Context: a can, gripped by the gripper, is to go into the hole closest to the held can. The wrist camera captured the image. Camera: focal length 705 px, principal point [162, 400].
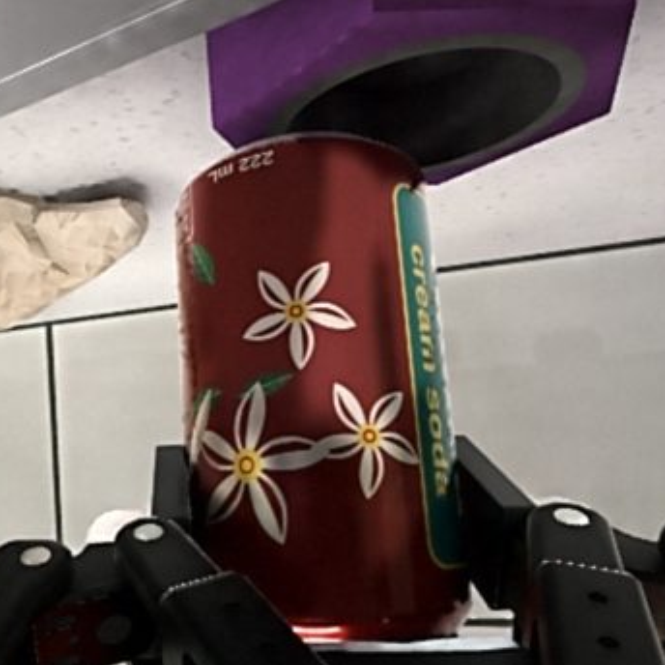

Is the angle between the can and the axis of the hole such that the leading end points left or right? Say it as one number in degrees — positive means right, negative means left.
0

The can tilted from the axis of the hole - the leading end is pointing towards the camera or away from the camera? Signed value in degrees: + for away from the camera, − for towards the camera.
7

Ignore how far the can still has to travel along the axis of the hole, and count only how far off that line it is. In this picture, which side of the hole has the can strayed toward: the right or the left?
It has strayed toward the left.
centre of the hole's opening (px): [414, 122]
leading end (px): [294, 185]
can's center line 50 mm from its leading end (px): [309, 392]
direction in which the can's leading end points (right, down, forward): [-0.03, -0.98, 0.20]
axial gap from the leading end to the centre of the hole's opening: 10.7 mm
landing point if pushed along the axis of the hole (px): [291, 141]
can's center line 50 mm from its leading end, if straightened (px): [311, 396]
